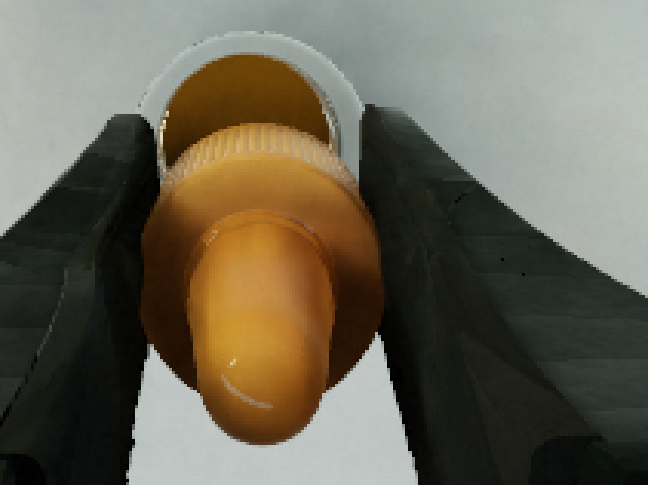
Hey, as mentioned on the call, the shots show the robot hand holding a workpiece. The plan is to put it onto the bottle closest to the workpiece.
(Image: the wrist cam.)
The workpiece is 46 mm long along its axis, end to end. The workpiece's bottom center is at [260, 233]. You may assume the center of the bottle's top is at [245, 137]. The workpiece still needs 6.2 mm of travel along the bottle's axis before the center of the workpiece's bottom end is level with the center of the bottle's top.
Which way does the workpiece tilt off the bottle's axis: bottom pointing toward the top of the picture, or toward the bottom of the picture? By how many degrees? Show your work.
Bottom at [260, 233]
30 mm back along its center line: [261, 322]
If it were straight, that would be at [260, 251]
The difference has a component of 72.1 px toward the bottom of the picture
At about 10.26 px/mm, that's 72.1 / 10.26 = 7.0 mm
Its top leans asin(7.0 / 30) = 13° that way, so its bottom points toward the top of the picture
=> Up, 13°

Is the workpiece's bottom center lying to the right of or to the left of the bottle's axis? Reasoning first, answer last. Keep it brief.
Bottom at [260, 233], bottle at [245, 137]
Gap along the axis ≈ 6.2 mm
Pushed straight on, it lands at [260, 230]
Its miss has a component of 14.1 px right
Scale that way ≈ 6.71 px/mm
Offset = 14.1 / 6.71 = 2.1 mm
=> Right

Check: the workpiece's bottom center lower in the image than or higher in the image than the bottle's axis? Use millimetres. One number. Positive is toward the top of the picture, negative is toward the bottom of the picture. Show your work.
Bottom at [260, 233], bottle at [245, 137]
Gap along the axis ≈ 6.2 mm
Pushed straight on, it lands at [260, 230]
Its miss has a component of 93.1 px toward the bottom of the picture
Scale that way ≈ 6.97 px/mm
Offset = 93.1 / 6.97 = 13.4 mm
=> -13.4

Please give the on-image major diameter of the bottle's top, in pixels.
171 px

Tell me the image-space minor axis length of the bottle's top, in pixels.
165 px

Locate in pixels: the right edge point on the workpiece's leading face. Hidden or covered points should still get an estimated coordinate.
[370, 233]

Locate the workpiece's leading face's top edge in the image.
[259, 122]

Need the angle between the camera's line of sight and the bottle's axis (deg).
3°

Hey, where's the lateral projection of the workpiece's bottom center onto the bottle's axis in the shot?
[245, 135]
